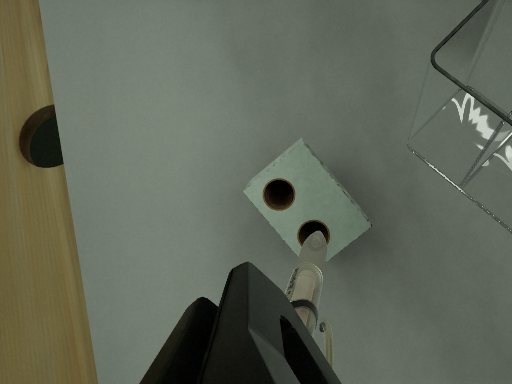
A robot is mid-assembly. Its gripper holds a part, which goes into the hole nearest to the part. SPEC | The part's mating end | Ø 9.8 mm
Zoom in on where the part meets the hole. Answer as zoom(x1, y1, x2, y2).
zoom(270, 160, 370, 260)
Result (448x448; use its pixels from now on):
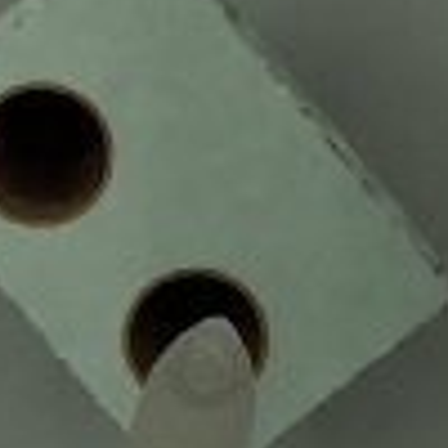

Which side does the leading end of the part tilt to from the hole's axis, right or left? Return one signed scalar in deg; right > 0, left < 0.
6

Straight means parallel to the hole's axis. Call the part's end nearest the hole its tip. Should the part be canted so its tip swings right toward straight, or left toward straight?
Left

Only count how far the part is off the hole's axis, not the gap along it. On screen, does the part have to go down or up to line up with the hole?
Down

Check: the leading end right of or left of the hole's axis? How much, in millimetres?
right, 1.2 mm

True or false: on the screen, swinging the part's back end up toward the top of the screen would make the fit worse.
False

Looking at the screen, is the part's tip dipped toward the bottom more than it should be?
No
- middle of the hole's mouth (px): [195, 339]
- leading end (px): [216, 334]
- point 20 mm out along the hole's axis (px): [200, 383]
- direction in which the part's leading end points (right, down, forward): [0.17, -0.18, 0.97]

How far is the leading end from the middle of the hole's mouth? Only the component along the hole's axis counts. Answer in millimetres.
Can't tell exactly when looking along the axis: about 18 to 46 mm. A side view would settle it.
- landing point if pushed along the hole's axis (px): [207, 276]
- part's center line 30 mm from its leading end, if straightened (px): [228, 410]
